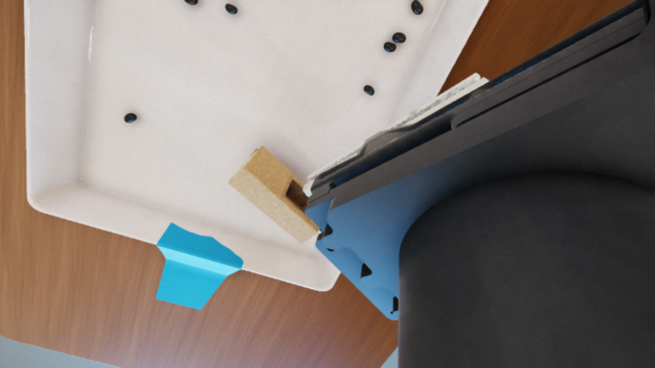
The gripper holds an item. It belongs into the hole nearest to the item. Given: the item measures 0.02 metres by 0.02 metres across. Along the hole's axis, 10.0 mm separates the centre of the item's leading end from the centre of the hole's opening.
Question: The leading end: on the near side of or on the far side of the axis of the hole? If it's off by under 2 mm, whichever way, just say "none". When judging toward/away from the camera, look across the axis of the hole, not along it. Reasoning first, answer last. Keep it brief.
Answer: Leading end at [313, 192], hole at [300, 197]
Gap along the axis ≈ 10.0 mm
Pushed straight in, it lands at [304, 199]
Its miss has a component of 2.1 px to the far side
Scale that way ≈ 0.7 px/mm
Offset = 2.1 / 0.7 = 3.0 mm
So: Far side

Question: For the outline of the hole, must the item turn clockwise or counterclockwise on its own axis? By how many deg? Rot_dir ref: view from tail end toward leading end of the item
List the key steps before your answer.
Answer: Across its leading end, its midline runs from [305, 182] to [322, 201]
Matched to the hole, that would run from [305, 182] to [322, 201]
So it's rolled about 0°
So: 0 deg

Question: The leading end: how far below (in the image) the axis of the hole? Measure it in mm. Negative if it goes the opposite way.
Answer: +3.1

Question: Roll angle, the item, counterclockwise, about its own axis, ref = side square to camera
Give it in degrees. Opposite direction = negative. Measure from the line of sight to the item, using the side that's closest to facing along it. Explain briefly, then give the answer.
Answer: Across its leading end, its midline runs from [305, 182] to [322, 201]
Square to the camera, that would run from [307, 180] to [320, 204]
So it's rolled about 23° counterclockwise
So: +23

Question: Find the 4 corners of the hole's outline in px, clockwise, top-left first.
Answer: [292, 178], [313, 198], [308, 216], [284, 195]

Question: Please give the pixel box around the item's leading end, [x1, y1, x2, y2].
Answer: [301, 175, 324, 210]

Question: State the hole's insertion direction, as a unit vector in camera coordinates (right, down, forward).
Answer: [-0.73, 0.54, 0.42]

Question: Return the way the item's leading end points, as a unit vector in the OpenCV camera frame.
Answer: [-0.78, 0.45, 0.44]
